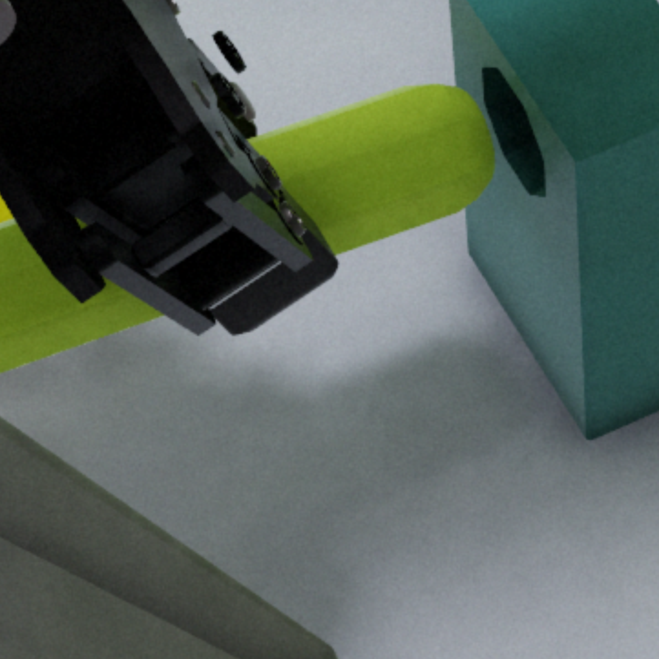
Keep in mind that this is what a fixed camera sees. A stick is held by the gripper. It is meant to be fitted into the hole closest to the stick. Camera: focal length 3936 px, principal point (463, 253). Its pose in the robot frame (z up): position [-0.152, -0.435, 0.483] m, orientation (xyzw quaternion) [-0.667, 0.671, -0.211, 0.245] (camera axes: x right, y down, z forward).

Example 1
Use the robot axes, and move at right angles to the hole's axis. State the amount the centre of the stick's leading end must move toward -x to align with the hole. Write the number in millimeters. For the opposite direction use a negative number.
2.7
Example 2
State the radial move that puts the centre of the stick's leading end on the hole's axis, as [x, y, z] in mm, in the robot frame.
[-2.7, -1.4, 0.9]
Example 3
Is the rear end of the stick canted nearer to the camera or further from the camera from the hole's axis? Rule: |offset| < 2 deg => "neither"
nearer
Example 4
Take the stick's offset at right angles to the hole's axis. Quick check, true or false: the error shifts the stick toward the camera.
False
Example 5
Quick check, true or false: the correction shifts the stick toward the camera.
True
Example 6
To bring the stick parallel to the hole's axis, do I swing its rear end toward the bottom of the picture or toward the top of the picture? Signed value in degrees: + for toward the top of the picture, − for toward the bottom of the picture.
-3
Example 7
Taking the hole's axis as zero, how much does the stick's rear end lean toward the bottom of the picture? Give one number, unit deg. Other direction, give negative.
-3
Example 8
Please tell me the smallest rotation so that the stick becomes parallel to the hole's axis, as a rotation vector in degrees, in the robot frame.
[-4, -2, 1]
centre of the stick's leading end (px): (475, 133)
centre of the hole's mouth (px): (513, 131)
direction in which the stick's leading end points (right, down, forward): [0.90, -0.32, 0.29]
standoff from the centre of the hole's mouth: 4.6 mm
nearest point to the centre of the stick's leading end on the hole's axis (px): (484, 144)
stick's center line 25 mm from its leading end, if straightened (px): (316, 199)
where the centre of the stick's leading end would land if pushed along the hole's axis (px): (504, 121)
